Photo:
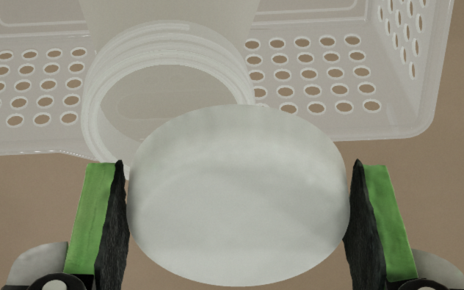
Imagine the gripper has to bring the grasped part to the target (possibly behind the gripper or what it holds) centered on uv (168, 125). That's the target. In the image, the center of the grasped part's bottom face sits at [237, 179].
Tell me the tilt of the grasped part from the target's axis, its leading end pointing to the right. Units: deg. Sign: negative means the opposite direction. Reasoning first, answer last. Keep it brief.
Leading end at [237, 179]
10 mm back along its center line: [237, 212]
If it were straight, that would be at [240, 208]
The difference has a component of 2.4 px to the left
At about 4.23 px/mm, that's 2.4 / 4.23 = 0.6 mm
Its tail end leans asin(0.6 / 10) = 3° that way, so its leading end points to the right
So: 3
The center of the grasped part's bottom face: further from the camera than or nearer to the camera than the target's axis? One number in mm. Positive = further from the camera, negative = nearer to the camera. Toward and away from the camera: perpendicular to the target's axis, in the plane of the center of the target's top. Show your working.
Leading end at [237, 179], target at [168, 125]
Gap along the axis ≈ 16.1 mm
Pushed straight on, it lands at [233, 137]
Its miss has a component of 15.1 px further from the camera
Scale that way ≈ 2.96 px/mm
Offset = 15.1 / 2.96 = 5.1 mm
So: 5.1
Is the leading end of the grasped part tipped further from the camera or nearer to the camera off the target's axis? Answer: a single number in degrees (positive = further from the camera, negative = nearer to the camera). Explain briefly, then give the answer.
If it were straight, the grasped part would be seen about 43° from end-on
It's seen about 49° from end-on
Its tail end leans 49 - 43 = 6° further from the camera, so its leading end points nearer to the camera
So: -6
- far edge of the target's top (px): [173, 190]
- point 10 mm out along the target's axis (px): [168, 151]
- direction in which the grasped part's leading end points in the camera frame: [0.01, -0.66, 0.75]
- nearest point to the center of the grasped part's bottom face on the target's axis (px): [168, 167]
